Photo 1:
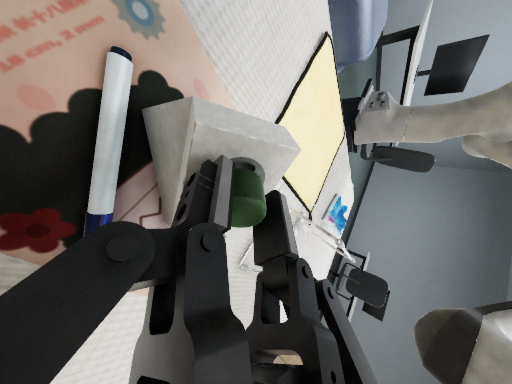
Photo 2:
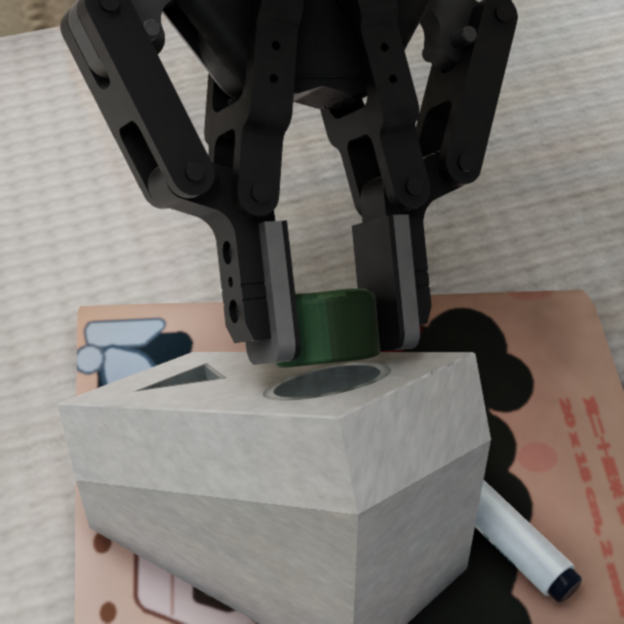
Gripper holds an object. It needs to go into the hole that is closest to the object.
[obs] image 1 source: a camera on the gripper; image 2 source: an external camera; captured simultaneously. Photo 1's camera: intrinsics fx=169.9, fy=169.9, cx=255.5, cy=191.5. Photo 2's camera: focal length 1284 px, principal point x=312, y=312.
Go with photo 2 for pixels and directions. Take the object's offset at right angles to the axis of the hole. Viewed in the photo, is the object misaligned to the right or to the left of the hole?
Right
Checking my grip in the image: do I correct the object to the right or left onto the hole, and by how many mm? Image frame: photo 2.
Left, 1.5 mm
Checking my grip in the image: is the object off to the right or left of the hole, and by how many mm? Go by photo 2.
Right, 1.5 mm
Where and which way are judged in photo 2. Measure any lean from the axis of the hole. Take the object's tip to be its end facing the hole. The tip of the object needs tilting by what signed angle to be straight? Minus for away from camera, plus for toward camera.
-11°
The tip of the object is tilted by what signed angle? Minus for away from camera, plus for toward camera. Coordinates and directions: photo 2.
+11°
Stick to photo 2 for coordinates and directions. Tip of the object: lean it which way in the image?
Right
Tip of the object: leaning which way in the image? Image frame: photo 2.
Left
